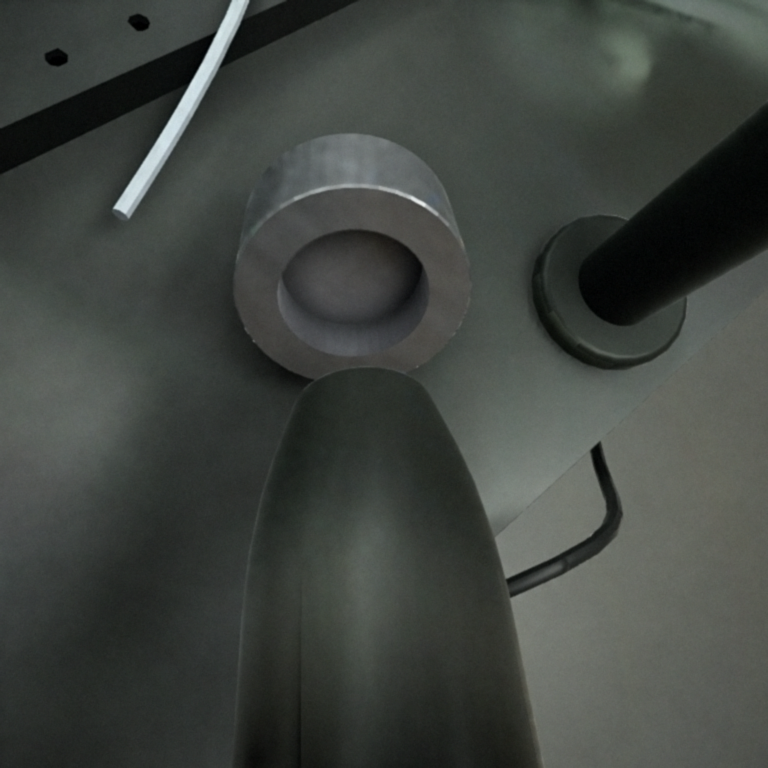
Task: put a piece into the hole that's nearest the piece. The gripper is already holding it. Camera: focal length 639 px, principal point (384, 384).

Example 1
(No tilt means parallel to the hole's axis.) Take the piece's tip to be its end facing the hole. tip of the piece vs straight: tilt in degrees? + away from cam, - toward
-9.4°
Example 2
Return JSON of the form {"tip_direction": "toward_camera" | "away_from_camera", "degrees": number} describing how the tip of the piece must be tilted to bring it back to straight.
{"tip_direction": "away_from_camera", "degrees": 9.4}
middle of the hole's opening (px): (354, 297)
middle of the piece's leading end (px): (362, 405)
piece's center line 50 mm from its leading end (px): (382, 703)
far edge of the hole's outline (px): (358, 356)
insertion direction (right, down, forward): [-0.08, -0.67, 0.74]
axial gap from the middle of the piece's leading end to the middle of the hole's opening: 35 mm
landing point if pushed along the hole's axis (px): (354, 297)
